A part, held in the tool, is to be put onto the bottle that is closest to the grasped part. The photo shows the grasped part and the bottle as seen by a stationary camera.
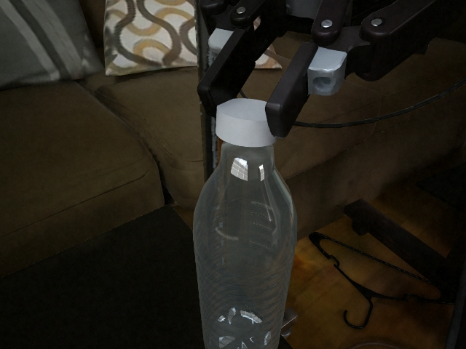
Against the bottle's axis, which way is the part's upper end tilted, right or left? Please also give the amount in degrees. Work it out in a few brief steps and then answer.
Leading end at (247, 133)
10 mm back along its center line: (249, 112)
If it were straight, that would be at (247, 113)
The difference has a component of 1.4 px right
At about 2.22 px/mm, that's 1.4 / 2.22 = 0.6 mm
Its upper end leans asin(0.6 / 10) = 3° that way, so its leading end points left
Final answer: 3 deg right
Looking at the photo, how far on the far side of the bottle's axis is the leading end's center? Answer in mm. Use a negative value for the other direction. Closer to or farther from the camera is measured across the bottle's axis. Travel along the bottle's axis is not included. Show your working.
Leading end at (247, 133), bottle at (247, 146)
Gap along the axis ≈ 7.1 mm
Pushed straight on, it lands at (246, 146)
Its miss has a component of 0.2 px towards the camera
Scale that way ≈ 1.07 px/mm
Offset = 0.2 / 1.07 = 0.2 mm
Final answer: -0.2
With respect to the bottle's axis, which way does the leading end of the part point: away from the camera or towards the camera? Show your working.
If it were straight, the part would be seen about 61° from end-on
It's seen about 67° from end-on
Its upper end leans 67 - 61 = 6° away from the camera, so its leading end points towards the camera
Final answer: Towards
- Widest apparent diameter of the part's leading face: 63 px
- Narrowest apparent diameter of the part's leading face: 25 px
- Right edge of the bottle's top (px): (274, 147)
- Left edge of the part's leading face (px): (215, 130)
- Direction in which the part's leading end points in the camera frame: [-0.08, 0.86, 0.51]
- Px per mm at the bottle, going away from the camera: 1.1
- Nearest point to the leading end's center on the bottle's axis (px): (248, 133)
